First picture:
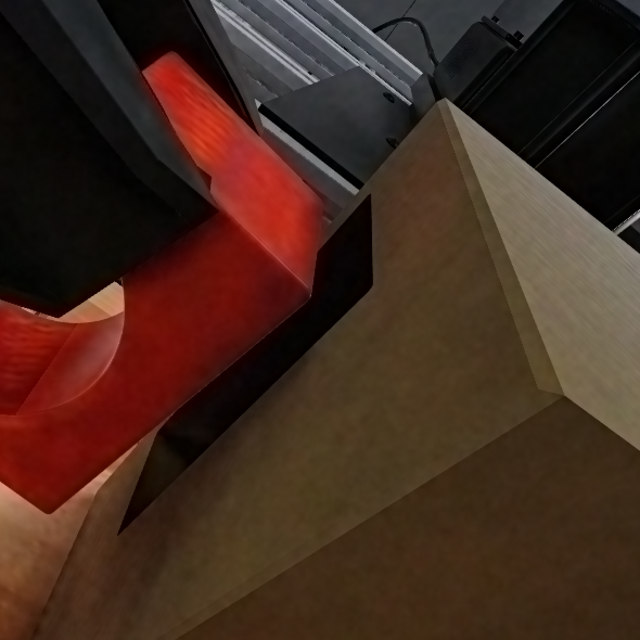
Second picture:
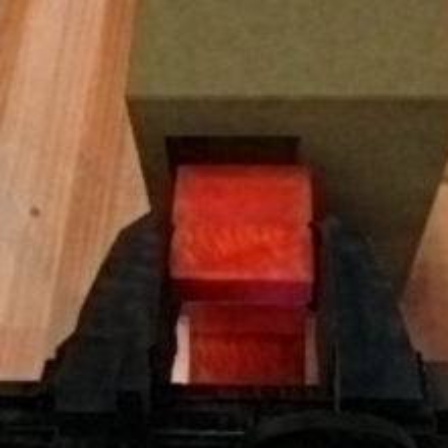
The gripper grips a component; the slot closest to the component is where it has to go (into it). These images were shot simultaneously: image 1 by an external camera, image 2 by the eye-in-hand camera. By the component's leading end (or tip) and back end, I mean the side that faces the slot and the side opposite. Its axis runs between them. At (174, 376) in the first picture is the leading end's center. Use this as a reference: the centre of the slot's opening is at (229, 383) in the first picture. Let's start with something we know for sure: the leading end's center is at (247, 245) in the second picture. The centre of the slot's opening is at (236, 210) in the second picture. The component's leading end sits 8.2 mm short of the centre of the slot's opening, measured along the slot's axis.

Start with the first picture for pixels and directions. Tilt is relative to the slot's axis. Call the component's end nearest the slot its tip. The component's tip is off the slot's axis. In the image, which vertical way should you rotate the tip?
Up
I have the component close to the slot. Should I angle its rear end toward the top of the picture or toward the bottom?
Bottom
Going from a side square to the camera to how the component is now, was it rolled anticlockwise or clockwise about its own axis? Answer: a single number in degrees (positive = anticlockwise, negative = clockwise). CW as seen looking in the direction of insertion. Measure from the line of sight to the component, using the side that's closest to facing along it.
-35.1
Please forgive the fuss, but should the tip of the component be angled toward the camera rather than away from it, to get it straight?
Yes
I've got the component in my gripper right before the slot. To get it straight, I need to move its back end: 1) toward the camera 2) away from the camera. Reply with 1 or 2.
2
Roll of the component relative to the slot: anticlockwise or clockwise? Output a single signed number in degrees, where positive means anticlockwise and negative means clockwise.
+0.4
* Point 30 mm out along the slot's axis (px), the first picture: (71, 277)
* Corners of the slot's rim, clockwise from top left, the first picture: (371, 191), (373, 287), (116, 537), (157, 432)
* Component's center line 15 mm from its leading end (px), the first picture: (100, 316)
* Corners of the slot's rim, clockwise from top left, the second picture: (163, 135), (301, 136), (293, 267), (186, 266)
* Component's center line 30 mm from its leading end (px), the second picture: (243, 355)
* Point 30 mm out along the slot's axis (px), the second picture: (233, 323)
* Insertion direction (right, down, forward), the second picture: [0.03, -0.86, 0.51]
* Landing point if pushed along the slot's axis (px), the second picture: (248, 216)
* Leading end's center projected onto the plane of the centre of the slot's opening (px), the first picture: (216, 404)
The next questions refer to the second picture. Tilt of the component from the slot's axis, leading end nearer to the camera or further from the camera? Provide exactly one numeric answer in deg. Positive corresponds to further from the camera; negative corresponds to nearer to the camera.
+7.3
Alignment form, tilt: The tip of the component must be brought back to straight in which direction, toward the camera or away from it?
The tip must be brought back 7.3° toward the camera.
